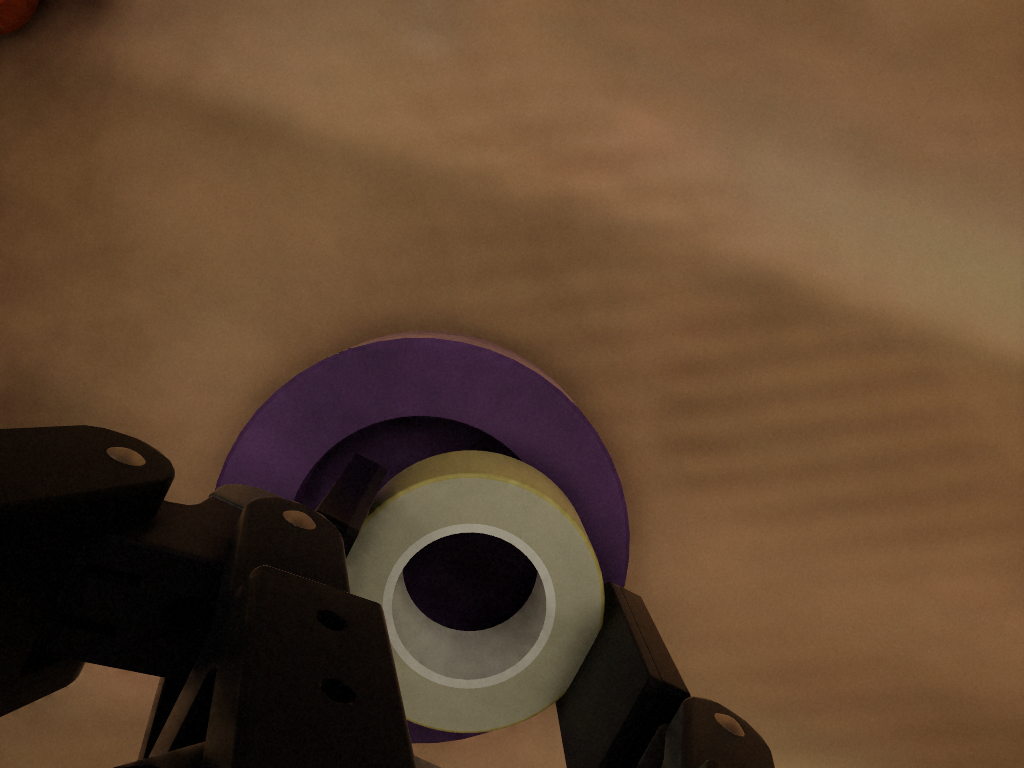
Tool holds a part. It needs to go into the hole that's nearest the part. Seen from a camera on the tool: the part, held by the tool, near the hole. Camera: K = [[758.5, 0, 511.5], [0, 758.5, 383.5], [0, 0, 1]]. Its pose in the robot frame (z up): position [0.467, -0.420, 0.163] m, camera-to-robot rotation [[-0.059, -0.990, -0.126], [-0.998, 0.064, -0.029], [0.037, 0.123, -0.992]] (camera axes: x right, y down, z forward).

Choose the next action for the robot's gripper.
Shift the part 9.7 mm left. Then slide it straight in.
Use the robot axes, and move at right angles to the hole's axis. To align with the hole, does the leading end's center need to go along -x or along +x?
+x
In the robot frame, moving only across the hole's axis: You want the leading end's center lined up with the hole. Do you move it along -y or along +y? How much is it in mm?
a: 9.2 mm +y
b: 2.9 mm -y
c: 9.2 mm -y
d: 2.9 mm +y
a
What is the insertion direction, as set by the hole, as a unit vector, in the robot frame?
[0.00, 0.00, -1.00]
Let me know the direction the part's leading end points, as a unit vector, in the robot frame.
[0.00, 0.01, -1.00]
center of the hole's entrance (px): [420, 548]
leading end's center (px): [470, 566]
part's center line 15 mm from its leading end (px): [469, 599]
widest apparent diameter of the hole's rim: 269 px
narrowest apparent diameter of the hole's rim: 258 px
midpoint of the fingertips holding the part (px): [474, 570]
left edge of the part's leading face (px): [350, 551]
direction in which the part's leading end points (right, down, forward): [-0.05, -0.13, 0.99]
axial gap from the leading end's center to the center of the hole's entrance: 1.6 mm
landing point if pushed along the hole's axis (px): [470, 563]
